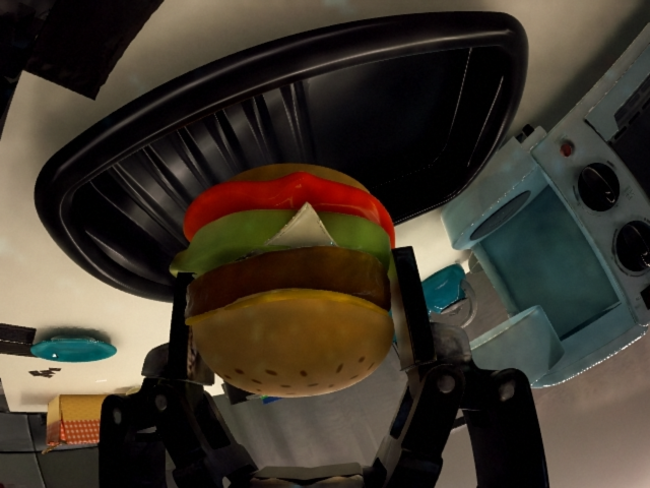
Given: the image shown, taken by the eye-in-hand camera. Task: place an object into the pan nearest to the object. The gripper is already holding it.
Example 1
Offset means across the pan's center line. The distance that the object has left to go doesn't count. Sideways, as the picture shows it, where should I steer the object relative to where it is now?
Further right
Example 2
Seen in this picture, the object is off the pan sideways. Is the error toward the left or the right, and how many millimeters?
Toward the left, 20 mm
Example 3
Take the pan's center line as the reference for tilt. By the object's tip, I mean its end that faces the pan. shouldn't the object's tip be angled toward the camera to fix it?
yes
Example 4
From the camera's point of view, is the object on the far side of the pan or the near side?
The near side
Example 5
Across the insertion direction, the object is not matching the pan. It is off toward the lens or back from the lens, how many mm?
Toward the lens, 17 mm.
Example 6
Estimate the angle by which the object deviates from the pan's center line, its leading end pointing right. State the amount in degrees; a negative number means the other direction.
17
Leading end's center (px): (291, 223)
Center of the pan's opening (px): (326, 191)
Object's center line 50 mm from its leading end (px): (296, 352)
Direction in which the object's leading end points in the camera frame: [-0.08, -0.88, 0.47]
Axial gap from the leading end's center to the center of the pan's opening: 18 mm
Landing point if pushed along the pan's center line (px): (277, 189)
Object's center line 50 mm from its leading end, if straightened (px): (342, 342)
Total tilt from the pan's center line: 18°
